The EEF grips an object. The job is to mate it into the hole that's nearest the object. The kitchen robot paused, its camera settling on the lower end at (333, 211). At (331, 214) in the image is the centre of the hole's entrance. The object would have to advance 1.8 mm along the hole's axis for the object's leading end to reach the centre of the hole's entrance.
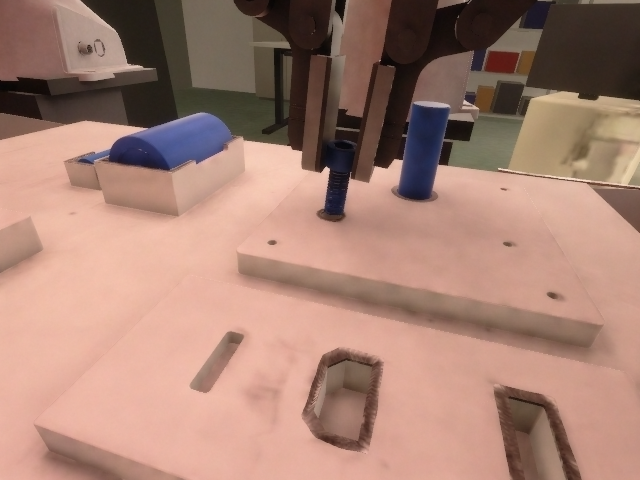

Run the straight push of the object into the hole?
Not yet. Tilt the object's upper end 4° to the left and 5° further from the camera, pivoting on its lower end. Move the object 0.7 mm to the left. Then guide it straight in.
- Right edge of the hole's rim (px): (342, 215)
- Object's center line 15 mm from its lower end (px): (339, 177)
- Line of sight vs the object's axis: 60°
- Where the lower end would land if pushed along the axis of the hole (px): (333, 215)
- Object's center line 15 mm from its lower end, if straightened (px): (336, 176)
